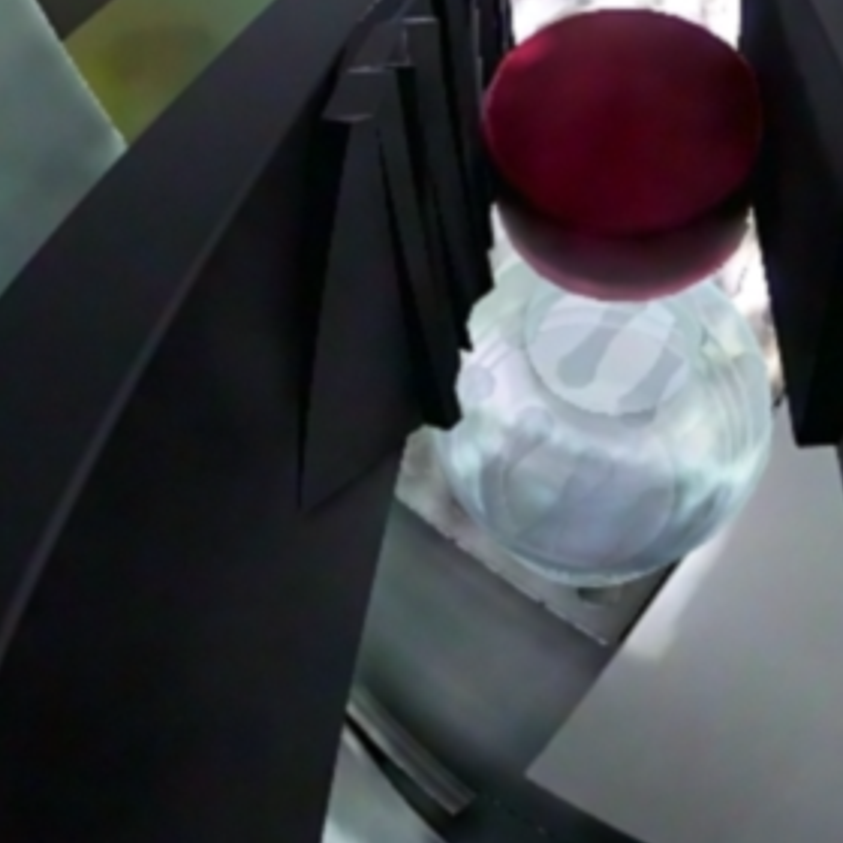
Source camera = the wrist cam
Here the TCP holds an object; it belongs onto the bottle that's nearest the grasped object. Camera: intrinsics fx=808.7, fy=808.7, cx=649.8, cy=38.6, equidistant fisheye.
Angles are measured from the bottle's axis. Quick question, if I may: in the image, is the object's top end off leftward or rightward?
It is off 4° leftward.

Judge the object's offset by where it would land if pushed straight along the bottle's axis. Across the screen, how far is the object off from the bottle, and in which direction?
0.8 mm to the left

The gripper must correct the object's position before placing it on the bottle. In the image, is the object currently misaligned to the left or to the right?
To the left

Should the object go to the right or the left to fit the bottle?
It should go to the right.

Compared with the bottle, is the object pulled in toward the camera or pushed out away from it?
Pushed out

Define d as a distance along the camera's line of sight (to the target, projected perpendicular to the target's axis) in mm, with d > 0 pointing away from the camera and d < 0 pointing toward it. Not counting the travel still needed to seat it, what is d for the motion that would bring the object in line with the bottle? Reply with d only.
-5.5

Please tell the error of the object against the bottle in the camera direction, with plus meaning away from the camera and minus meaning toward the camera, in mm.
+5.5 mm
